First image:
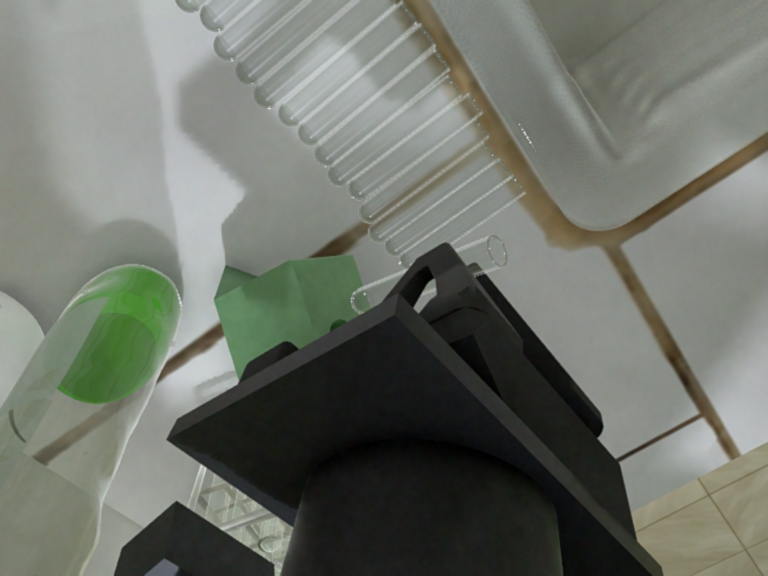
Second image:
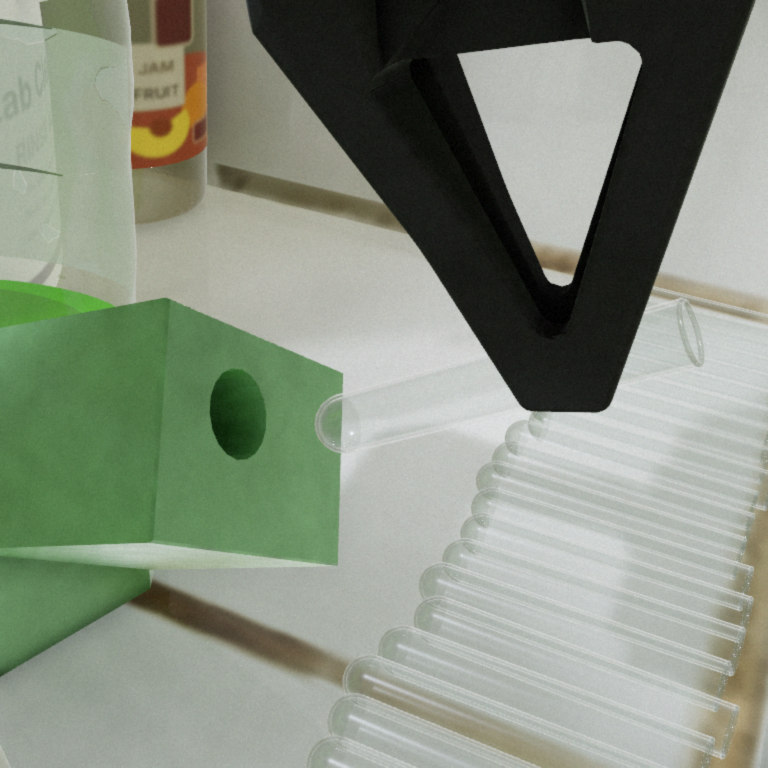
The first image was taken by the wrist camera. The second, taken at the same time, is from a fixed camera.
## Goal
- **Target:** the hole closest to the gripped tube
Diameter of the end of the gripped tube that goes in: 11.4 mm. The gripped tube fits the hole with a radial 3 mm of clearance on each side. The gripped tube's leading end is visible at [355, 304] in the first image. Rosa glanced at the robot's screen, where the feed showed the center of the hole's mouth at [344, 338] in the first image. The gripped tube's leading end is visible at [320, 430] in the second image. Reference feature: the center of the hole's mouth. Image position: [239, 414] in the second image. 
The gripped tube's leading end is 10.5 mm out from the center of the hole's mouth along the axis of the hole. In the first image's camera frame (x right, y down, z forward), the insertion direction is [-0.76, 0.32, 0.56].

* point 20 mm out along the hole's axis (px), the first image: [379, 325]
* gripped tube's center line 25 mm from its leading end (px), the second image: [433, 400]
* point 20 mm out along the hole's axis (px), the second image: [329, 404]
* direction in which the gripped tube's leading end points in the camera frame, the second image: [-0.85, 0.24, 0.48]
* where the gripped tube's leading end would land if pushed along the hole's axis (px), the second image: [275, 434]
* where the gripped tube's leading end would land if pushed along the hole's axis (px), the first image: [337, 311]
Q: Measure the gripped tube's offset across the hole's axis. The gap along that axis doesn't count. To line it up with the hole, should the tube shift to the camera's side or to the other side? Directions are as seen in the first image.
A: the camera's side
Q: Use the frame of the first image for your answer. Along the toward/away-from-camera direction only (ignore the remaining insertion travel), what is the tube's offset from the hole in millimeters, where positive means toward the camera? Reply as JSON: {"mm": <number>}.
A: {"mm": -2.8}
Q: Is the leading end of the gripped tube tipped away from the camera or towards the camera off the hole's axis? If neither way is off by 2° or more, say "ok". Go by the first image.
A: away
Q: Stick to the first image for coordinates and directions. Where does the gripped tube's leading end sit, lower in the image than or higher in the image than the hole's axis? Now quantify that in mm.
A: 11.7 mm higher
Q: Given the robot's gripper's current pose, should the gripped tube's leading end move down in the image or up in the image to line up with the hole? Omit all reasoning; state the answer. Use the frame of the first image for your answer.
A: down
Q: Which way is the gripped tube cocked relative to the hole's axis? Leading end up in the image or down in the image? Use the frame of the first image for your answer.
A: up
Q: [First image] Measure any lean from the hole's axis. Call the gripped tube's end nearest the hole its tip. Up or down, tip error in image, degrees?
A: Up 1.7°
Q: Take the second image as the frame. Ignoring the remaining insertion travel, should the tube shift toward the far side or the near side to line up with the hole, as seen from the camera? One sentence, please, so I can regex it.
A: It should shift toward the near side.
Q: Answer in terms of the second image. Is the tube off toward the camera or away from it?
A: away
